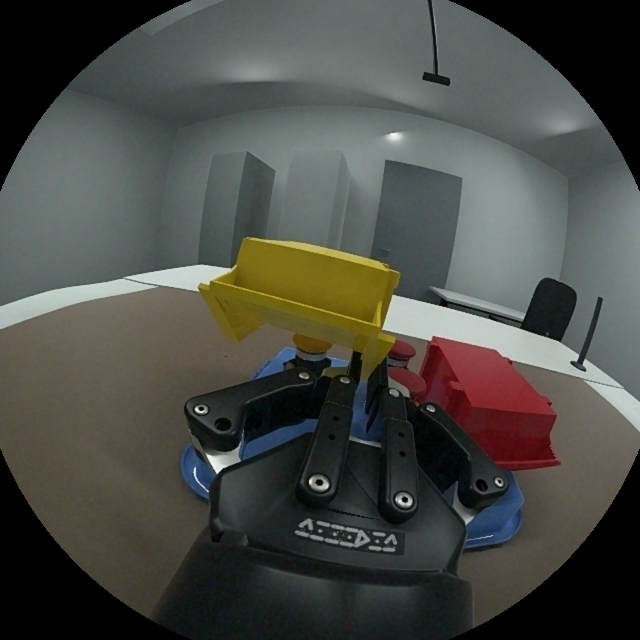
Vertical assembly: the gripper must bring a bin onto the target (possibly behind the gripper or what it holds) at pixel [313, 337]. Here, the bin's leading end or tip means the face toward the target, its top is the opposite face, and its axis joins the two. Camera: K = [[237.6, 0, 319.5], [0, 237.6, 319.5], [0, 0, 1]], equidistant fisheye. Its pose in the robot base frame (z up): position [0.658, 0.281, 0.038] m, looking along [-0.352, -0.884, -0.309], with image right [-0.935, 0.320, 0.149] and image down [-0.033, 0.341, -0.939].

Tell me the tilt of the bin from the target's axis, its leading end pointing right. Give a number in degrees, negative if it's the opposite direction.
-4.0

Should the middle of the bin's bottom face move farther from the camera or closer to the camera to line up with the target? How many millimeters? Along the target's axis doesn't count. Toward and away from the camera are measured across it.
Hard to tell from this view: somewhere between 8.0 mm closer and 3.0 mm farther. A closer look or another angle would help.

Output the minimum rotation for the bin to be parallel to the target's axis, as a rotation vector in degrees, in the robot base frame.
[2, 3, 0]

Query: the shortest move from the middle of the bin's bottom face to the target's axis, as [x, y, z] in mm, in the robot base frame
[2.1, 5.7, 0.0]

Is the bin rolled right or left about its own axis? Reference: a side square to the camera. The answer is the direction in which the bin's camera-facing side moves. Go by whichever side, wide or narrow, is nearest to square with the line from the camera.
left

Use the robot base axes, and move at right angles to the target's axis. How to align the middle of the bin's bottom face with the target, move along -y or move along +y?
+y
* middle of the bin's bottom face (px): (314, 329)
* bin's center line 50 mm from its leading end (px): (325, 279)
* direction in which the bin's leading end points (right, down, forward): [-0.22, 0.92, 0.32]
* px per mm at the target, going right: 1.0
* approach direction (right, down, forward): [-0.15, 0.94, 0.31]
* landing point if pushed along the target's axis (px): (313, 334)
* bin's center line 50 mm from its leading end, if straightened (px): (322, 279)
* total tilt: 4.1°
